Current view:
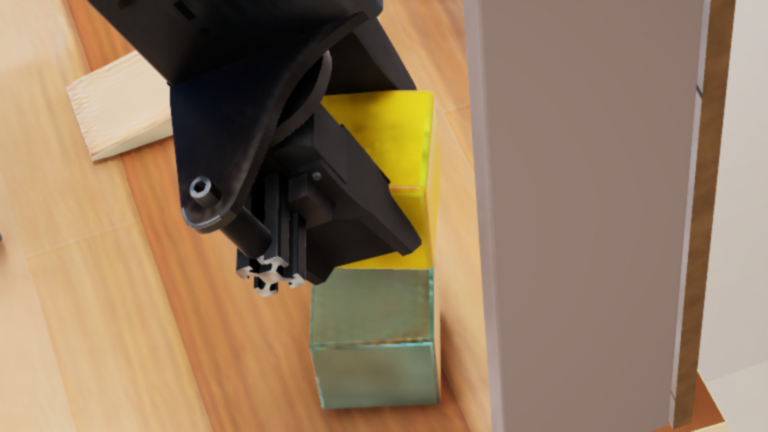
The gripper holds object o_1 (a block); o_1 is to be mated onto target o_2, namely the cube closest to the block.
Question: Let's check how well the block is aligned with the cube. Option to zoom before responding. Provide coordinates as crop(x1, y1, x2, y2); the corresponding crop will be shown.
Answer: crop(210, 110, 500, 400)
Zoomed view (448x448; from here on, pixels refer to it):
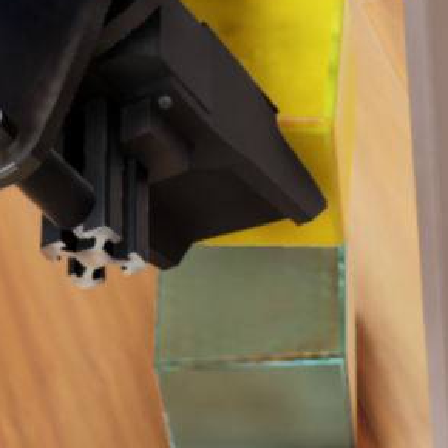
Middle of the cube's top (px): (250, 280)
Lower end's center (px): (253, 169)
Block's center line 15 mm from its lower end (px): (244, 106)
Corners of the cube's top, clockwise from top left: (157, 204), (345, 196), (347, 359), (151, 367)
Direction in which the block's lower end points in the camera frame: [0.08, 0.60, 0.79]
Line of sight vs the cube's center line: 35°
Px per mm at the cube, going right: 6.5
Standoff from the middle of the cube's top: 24 mm
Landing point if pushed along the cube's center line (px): (267, 263)
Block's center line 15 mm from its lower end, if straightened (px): (244, 105)
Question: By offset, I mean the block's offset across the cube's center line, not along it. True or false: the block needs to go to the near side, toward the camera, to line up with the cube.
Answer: True
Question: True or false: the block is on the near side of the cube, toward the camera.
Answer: False
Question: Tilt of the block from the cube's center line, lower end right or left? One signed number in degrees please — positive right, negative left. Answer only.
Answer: 0
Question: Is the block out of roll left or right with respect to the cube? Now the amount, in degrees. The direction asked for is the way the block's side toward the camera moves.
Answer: 4° left
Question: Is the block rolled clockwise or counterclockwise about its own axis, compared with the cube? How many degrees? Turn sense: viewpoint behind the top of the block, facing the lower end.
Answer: 4° clockwise
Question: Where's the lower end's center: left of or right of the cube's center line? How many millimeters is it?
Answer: 3 mm right
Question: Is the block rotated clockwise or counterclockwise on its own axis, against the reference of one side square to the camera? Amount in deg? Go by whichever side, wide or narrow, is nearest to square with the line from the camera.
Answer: 11° clockwise
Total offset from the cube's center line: 4 mm
